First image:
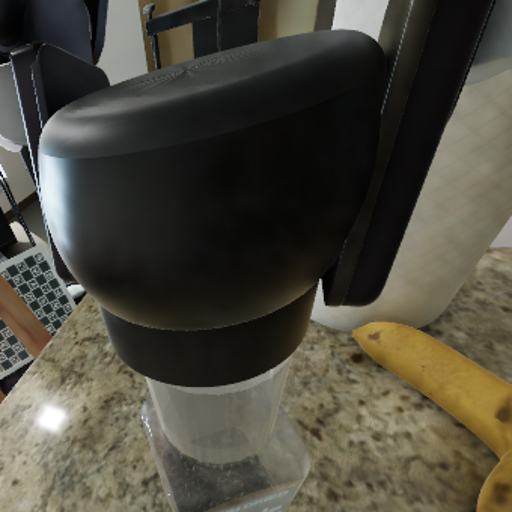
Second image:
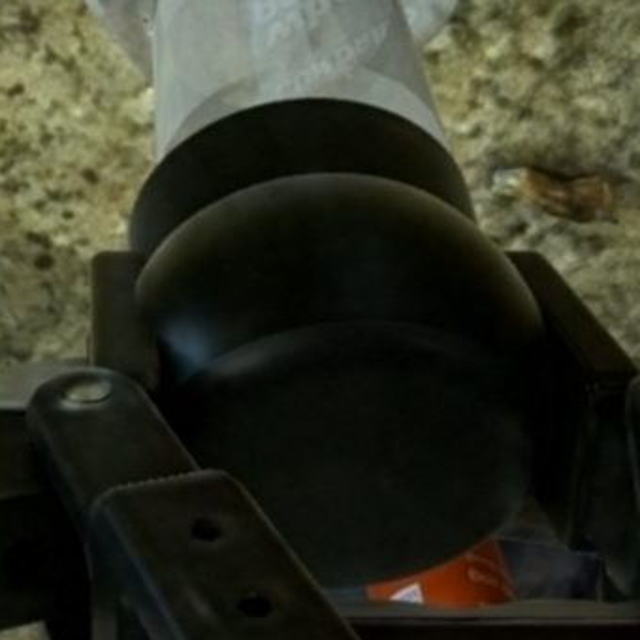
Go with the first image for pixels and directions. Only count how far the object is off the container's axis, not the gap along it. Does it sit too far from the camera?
No.

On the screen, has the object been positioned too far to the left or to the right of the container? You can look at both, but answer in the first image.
It has been positioned too far to the left.

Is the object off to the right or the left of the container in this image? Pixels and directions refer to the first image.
The left
